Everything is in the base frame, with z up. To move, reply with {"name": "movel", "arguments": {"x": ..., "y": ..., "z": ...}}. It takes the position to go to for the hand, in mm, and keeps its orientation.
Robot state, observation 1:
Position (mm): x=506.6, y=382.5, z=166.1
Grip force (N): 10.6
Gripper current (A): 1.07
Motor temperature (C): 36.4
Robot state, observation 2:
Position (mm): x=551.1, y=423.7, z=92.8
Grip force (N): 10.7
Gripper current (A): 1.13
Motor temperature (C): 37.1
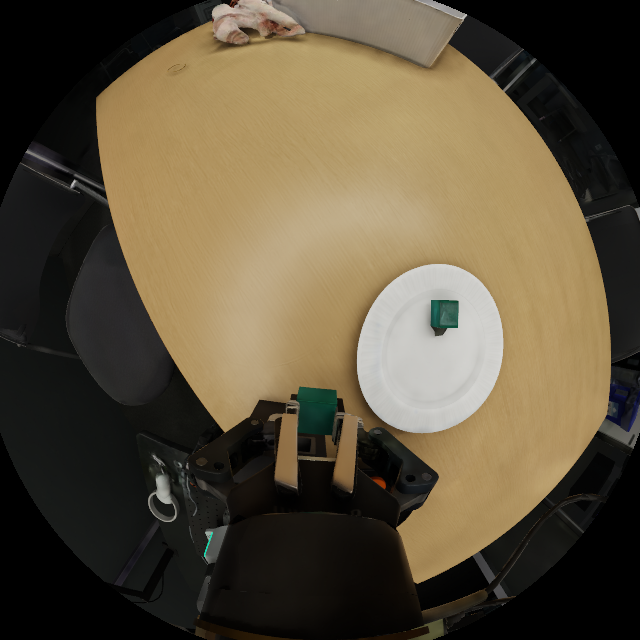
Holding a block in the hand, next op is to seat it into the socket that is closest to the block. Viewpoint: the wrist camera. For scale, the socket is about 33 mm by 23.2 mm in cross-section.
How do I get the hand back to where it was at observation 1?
{"name": "movel", "arguments": {"x": 506.6, "y": 382.5, "z": 166.1}}
